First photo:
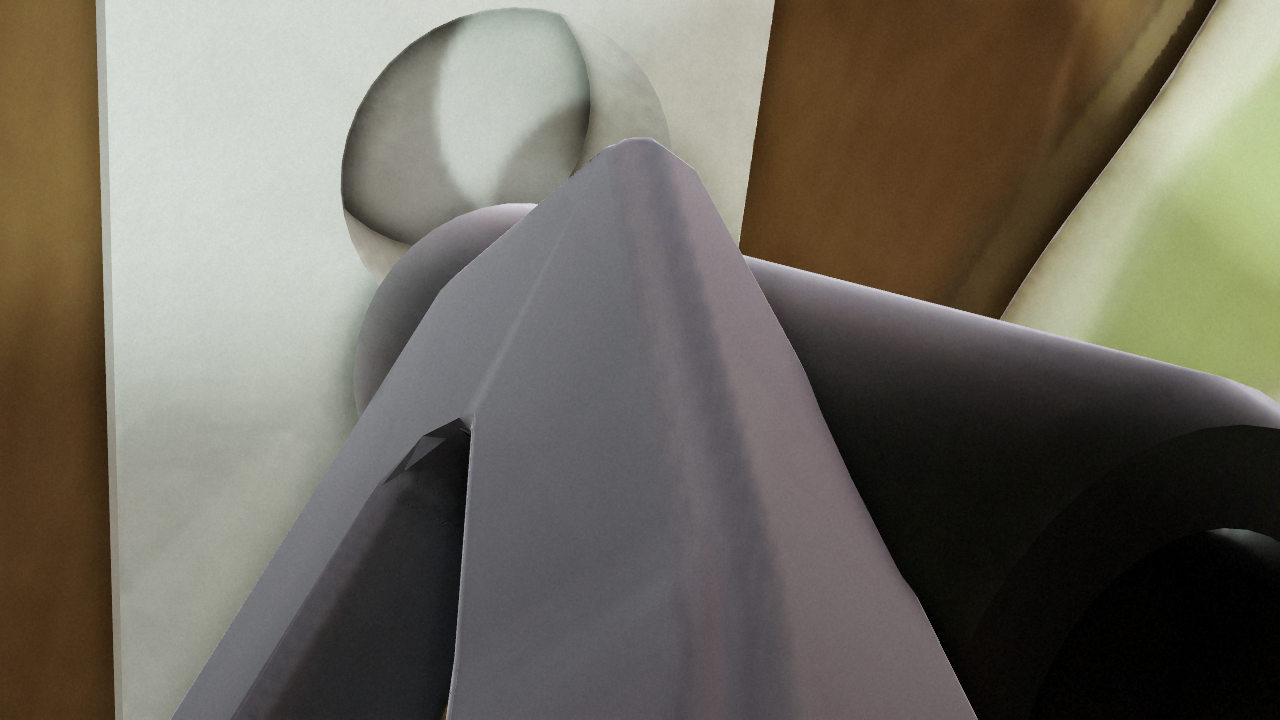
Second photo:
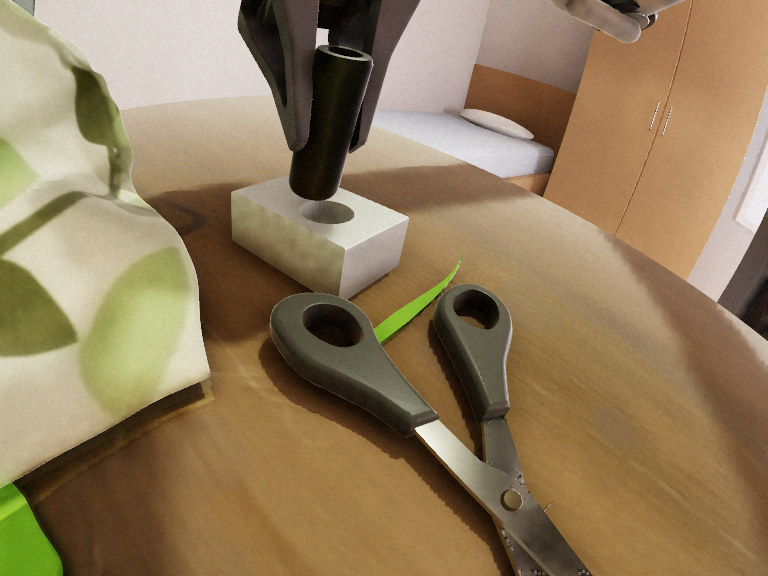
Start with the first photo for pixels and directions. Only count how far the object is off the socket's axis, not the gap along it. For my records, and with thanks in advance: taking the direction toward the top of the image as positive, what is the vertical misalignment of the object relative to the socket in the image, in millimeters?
-9.4 mm
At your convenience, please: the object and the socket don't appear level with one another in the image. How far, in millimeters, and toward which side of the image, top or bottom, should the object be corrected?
Toward the top, 9.4 mm
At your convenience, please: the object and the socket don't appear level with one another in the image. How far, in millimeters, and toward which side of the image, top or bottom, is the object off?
Toward the bottom, 9.4 mm
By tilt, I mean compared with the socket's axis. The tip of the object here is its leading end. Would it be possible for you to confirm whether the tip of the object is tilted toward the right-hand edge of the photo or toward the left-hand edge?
It is tilted toward the left-hand edge.
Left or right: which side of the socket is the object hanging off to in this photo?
left
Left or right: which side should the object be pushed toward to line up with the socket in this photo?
right
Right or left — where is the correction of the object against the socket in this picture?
Right
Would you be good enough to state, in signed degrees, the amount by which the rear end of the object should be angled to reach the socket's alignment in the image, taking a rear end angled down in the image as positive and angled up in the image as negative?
+10.9°
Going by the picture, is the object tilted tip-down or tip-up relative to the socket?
tip-down
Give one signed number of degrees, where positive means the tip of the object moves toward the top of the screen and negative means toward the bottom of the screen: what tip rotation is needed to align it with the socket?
10.9
